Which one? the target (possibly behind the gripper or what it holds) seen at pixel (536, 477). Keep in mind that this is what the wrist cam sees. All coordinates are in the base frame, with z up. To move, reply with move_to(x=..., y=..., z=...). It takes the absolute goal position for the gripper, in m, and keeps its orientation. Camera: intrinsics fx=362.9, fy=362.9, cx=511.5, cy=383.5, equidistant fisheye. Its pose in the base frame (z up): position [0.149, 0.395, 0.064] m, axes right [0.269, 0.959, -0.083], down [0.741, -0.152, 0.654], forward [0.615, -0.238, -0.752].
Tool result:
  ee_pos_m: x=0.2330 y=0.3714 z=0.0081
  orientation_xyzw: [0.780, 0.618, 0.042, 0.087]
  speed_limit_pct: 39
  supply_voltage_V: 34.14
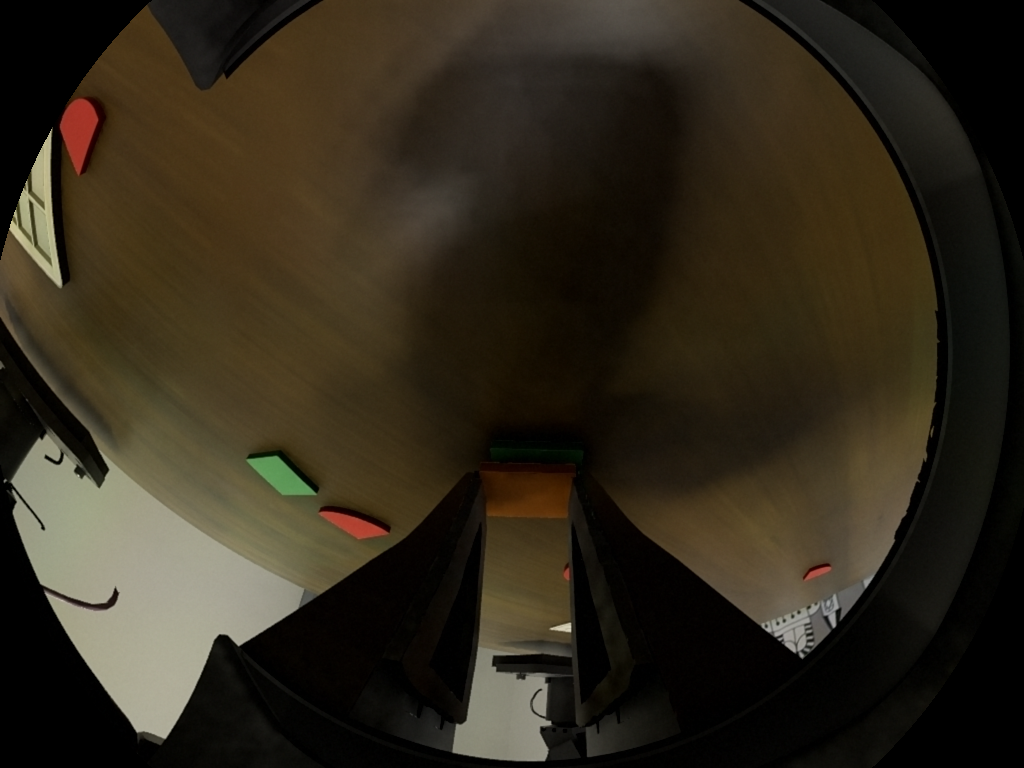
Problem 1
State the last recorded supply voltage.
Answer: 34.14 V
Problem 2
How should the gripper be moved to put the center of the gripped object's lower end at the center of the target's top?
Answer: move_to(x=0.2327, y=0.3740, z=0.0049)
